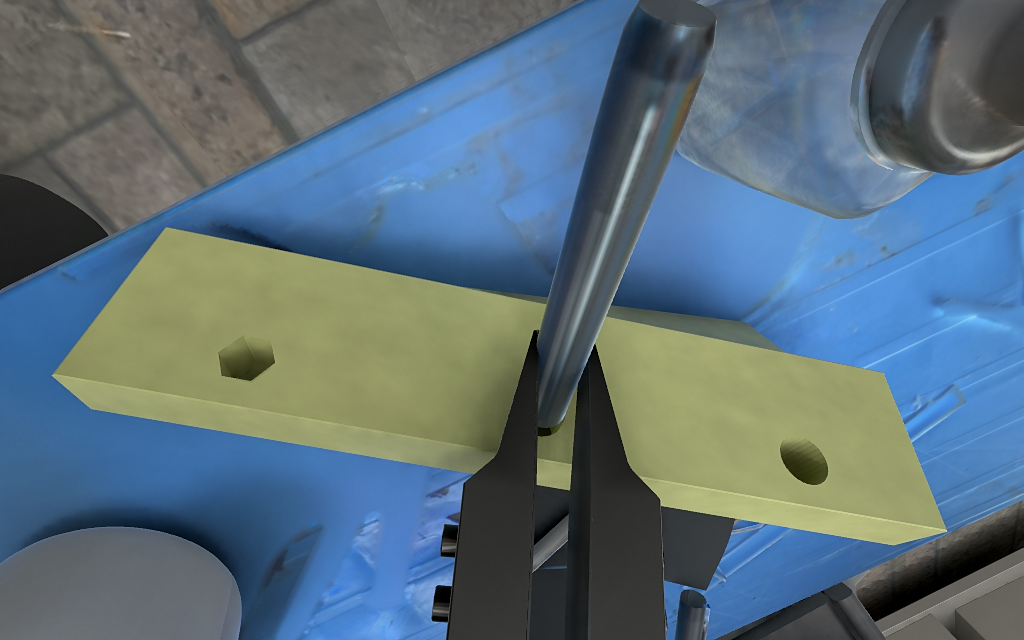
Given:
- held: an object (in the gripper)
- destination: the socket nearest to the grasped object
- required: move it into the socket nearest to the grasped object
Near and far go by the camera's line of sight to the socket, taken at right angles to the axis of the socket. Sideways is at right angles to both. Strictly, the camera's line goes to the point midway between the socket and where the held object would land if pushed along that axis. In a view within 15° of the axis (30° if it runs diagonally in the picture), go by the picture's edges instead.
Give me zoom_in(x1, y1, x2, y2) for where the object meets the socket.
zoom_in(460, 300, 630, 470)
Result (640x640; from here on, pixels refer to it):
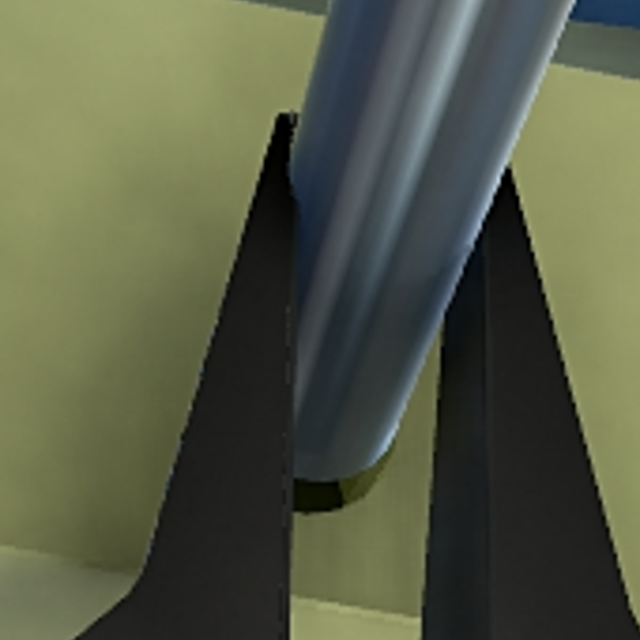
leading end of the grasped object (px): [313, 401]
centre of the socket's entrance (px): [298, 418]
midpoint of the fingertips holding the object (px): [381, 98]
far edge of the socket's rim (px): [340, 342]
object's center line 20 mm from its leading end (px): [368, 238]
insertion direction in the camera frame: [-0.18, 0.57, 0.80]
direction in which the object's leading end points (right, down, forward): [-0.11, 0.62, 0.78]
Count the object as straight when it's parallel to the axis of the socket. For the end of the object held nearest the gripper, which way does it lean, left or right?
left
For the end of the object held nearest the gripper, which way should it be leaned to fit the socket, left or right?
right
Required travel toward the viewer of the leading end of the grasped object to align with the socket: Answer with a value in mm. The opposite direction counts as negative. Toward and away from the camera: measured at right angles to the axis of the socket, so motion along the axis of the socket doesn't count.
-0.4
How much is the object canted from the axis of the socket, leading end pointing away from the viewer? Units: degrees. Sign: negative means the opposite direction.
-1
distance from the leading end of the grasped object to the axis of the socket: 0.5 mm
